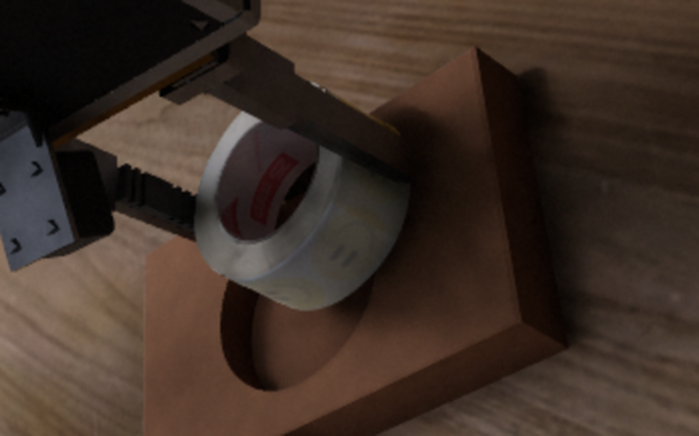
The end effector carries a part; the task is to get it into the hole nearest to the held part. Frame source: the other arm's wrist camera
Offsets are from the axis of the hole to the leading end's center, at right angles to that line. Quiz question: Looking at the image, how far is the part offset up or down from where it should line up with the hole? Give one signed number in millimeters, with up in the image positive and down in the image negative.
+26.4 mm
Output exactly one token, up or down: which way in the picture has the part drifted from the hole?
up
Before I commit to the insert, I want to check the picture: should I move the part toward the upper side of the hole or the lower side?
Move it toward the lower side in the picture.
